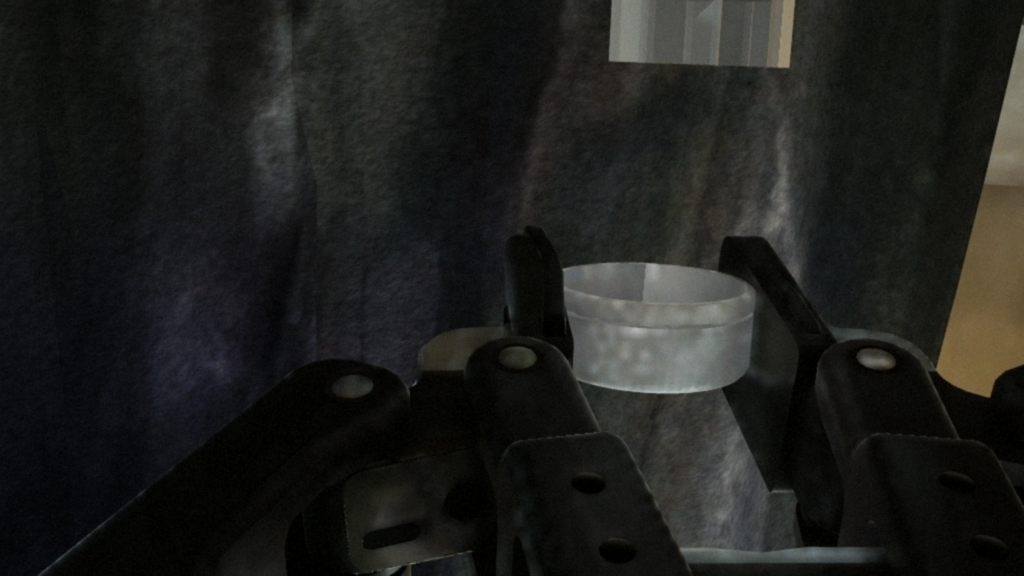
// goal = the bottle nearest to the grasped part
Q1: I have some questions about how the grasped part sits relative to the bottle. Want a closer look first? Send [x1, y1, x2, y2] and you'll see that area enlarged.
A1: [480, 0, 1000, 520]
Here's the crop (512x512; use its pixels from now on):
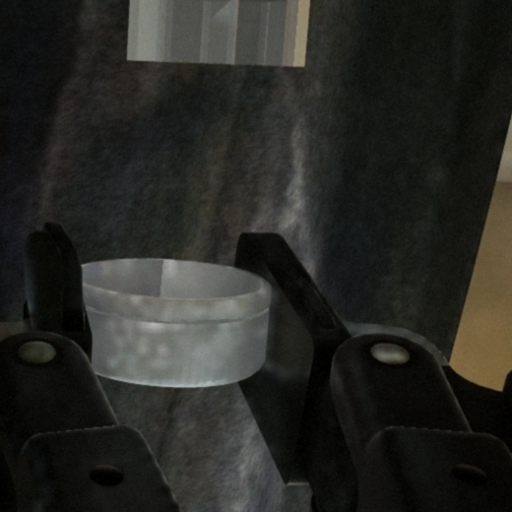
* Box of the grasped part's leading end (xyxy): [67, 258, 271, 300]
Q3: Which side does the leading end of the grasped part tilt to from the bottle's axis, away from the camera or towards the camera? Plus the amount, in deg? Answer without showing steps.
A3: Towards, 0.6 degrees
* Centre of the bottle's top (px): (216, 63)
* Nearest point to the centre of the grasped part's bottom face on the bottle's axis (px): (201, 285)
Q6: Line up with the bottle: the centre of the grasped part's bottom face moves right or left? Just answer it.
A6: Right
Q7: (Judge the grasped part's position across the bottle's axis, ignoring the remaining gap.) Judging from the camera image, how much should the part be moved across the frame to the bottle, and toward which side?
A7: 4.6 mm toward the right
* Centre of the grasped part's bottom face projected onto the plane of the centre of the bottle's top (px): (181, 62)
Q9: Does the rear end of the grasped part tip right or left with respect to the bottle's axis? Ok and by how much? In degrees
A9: Right, 0.1 degrees
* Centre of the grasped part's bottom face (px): (168, 277)
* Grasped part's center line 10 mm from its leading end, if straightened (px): (164, 345)
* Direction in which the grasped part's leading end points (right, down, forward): [0.03, -0.98, -0.21]
